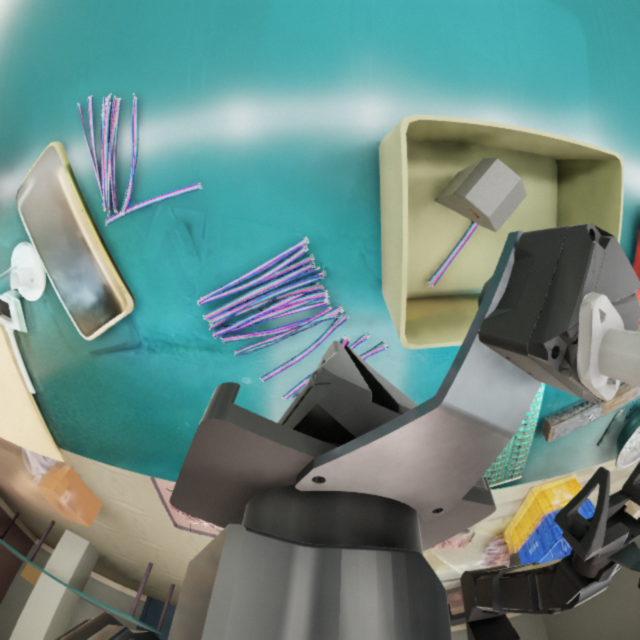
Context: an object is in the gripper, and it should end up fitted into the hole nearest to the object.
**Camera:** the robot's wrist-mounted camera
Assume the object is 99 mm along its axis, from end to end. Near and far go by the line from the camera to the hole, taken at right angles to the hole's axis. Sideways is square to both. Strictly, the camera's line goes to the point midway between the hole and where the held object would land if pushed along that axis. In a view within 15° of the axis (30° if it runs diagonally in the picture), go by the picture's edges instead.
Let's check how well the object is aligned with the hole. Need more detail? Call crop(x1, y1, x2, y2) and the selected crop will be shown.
crop(250, 140, 490, 380)
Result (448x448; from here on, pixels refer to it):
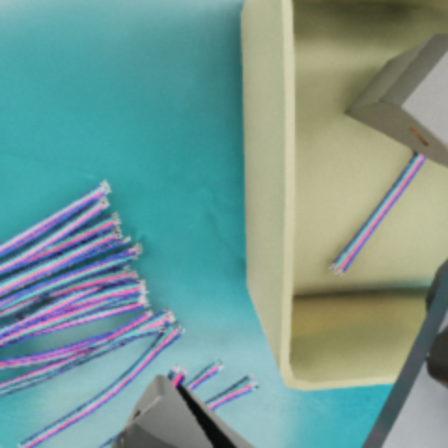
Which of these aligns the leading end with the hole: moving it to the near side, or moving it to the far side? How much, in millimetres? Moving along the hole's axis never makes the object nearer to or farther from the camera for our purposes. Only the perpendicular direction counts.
Can't tell exactly from this view: somewhere between 2.0 mm to the near side and 9.0 mm to the far side. I'd look again from closer, or from another side.
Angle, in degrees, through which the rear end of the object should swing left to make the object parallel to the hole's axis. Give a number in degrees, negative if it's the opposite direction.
10
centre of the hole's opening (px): [419, 136]
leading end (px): [182, 367]
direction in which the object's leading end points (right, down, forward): [0.50, -0.84, -0.21]
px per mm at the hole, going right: 3.6
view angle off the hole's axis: 77°
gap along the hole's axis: 96.1 mm
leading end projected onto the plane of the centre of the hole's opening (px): [404, 116]
